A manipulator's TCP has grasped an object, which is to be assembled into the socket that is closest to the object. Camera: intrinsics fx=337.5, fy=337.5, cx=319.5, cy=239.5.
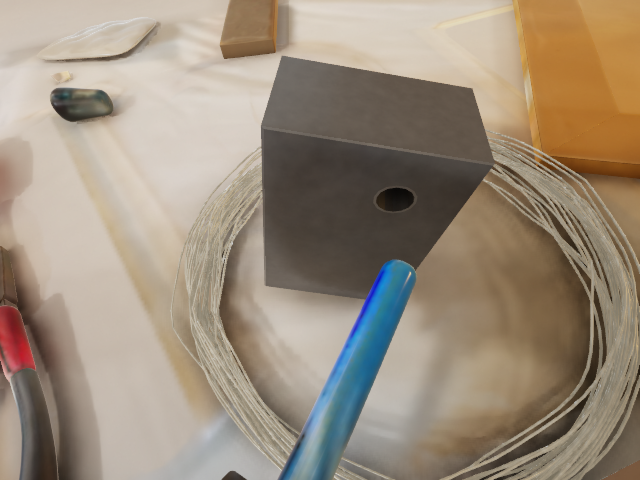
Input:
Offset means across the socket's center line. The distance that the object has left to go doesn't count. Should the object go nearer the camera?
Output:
No
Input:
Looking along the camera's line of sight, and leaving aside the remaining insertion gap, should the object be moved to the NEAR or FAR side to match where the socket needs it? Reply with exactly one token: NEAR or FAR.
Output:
FAR
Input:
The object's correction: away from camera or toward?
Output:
Away from the camera.
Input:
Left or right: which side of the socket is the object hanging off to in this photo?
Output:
right
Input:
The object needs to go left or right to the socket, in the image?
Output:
Left
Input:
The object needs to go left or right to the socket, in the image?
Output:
Left
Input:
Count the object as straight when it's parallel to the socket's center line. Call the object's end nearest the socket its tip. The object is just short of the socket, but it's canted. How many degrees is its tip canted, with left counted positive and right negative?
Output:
-24°
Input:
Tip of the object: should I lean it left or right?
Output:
Left.
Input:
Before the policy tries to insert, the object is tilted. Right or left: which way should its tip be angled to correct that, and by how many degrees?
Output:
Left, 24 degrees
